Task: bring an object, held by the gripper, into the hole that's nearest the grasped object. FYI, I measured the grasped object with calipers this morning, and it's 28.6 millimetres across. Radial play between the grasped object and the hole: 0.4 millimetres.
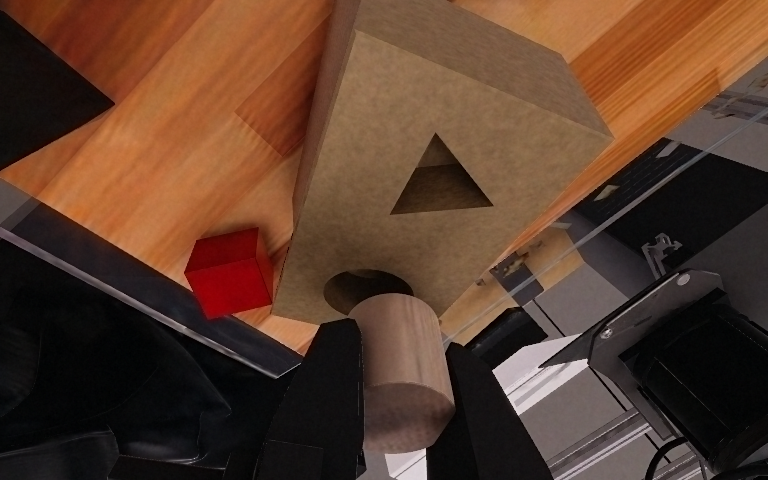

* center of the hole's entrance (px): (368, 296)
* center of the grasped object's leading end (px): (391, 328)
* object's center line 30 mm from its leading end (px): (396, 421)
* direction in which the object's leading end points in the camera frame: [-0.02, -0.53, 0.85]
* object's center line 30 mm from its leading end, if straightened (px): (387, 436)
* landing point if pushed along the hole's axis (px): (392, 297)

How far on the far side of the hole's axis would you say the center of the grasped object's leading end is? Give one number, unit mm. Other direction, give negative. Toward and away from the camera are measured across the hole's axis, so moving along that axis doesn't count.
-0.6

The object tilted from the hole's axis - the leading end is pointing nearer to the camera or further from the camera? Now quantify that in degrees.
further, 16°

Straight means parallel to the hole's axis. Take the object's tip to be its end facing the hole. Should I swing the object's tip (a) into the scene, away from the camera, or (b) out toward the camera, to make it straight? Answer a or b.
b
